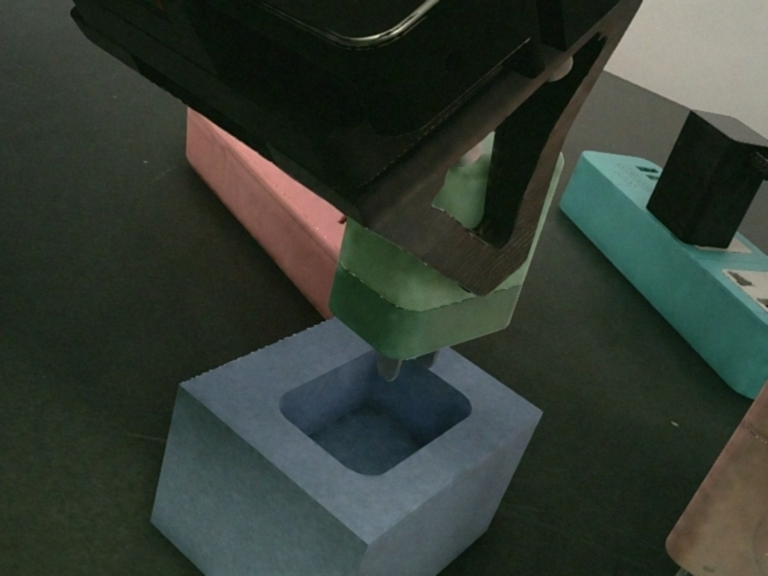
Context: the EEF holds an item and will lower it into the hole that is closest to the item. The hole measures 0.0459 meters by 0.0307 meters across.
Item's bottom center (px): [404, 371]
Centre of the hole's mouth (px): [379, 405]
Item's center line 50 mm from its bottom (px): [458, 181]
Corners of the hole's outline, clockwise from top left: [266, 402], [389, 341], [482, 407], [367, 484]
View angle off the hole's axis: 53°
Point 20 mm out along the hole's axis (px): [403, 337]
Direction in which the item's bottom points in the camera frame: [-0.22, 0.85, 0.47]
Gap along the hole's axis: 6.0 mm
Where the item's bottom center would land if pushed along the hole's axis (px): [397, 390]
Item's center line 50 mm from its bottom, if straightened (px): [471, 188]

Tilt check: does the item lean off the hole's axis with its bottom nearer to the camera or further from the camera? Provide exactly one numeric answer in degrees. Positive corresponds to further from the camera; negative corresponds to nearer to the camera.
-1

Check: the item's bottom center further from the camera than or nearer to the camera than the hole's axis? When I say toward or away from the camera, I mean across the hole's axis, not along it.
Further

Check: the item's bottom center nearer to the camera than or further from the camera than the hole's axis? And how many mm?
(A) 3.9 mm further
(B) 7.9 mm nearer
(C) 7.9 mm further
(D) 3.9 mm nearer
C

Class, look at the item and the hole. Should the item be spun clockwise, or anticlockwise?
anticlockwise

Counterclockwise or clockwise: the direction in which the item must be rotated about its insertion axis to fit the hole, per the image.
counterclockwise

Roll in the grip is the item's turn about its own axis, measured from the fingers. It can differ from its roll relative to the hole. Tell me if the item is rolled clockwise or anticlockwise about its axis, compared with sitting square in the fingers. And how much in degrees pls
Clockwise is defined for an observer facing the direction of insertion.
Clockwise, 2°
